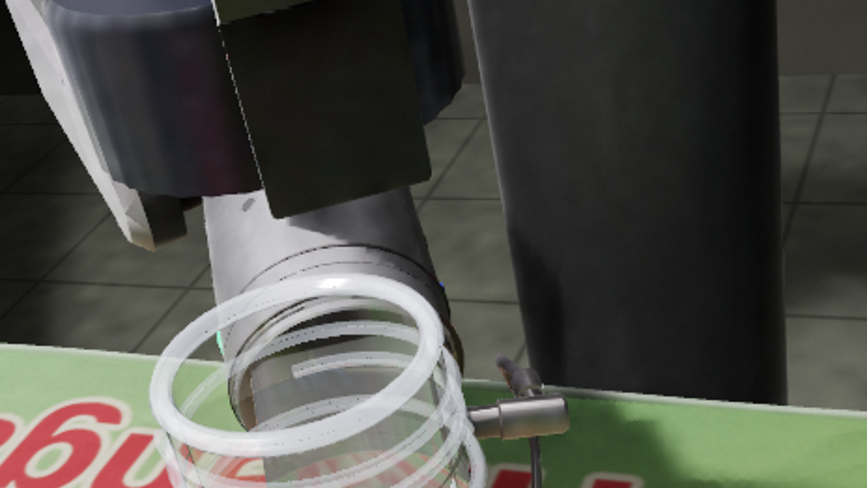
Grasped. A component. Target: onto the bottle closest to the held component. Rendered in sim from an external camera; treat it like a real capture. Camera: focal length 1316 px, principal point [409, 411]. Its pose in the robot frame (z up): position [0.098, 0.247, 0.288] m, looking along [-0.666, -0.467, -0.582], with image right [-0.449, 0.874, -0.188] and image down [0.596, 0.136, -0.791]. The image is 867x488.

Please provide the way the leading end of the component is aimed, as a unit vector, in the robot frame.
[-0.01, 0.01, -1.00]
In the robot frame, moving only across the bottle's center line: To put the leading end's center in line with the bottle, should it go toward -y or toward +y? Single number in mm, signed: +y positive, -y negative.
1.7
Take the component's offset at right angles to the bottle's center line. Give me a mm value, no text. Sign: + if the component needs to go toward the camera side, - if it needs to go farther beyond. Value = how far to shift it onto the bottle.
10.0
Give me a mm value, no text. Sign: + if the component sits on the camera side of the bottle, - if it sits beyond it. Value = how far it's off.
-10.0
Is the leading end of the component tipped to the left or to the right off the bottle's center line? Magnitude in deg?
1° right
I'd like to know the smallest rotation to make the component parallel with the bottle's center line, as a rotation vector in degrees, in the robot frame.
[0, -1, 0]
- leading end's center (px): [280, 102]
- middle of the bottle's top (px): [292, 349]
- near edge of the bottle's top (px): [313, 434]
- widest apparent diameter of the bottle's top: 301 px
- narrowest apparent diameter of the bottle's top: 160 px
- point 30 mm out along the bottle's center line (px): [219, 97]
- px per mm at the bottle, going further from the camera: 4.8
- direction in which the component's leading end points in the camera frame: [0.20, 0.78, 0.59]
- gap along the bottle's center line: 23.9 mm
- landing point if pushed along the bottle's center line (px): [330, 292]
